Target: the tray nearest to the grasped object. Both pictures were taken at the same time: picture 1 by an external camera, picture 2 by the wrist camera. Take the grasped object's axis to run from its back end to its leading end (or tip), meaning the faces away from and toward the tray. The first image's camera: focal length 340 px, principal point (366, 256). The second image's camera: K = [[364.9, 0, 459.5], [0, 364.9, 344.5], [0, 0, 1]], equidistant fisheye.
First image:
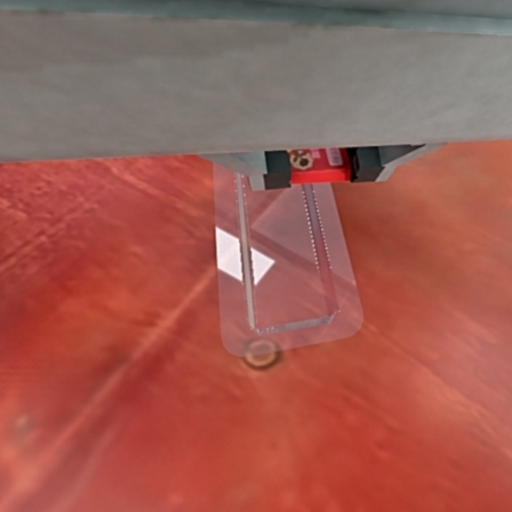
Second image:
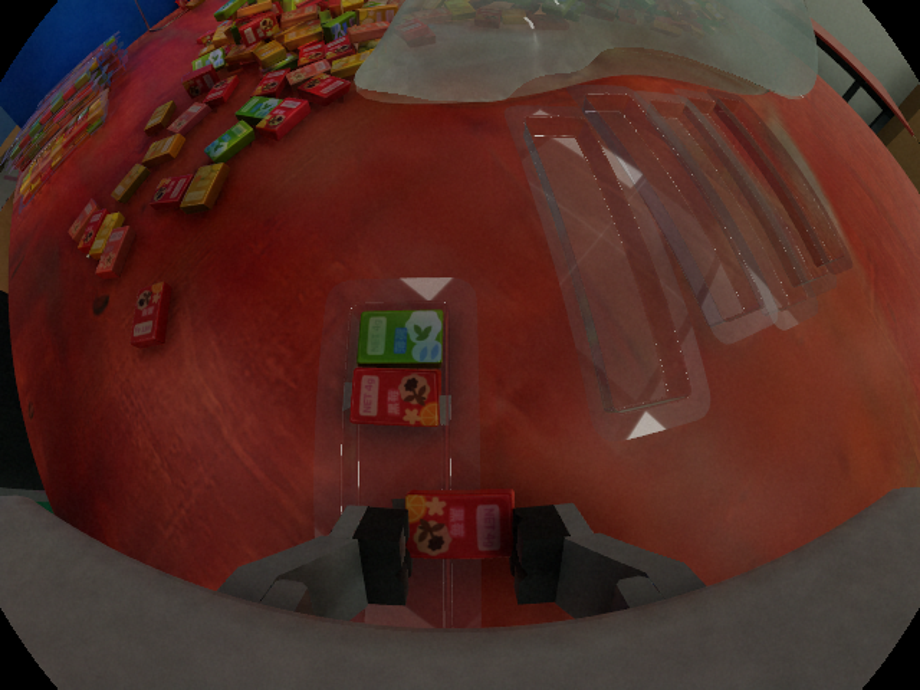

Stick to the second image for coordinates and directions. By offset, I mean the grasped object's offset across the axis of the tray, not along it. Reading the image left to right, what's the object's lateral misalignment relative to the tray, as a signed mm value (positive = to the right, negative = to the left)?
+17.6 mm

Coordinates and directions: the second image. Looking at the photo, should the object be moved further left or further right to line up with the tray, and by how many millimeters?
Further left, 17.6 mm

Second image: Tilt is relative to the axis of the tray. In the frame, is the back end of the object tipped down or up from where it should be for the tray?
down

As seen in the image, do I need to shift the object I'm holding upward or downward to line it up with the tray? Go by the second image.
downward

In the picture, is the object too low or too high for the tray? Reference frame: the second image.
It's too high in the picture.

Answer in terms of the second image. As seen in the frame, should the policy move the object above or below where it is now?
Below
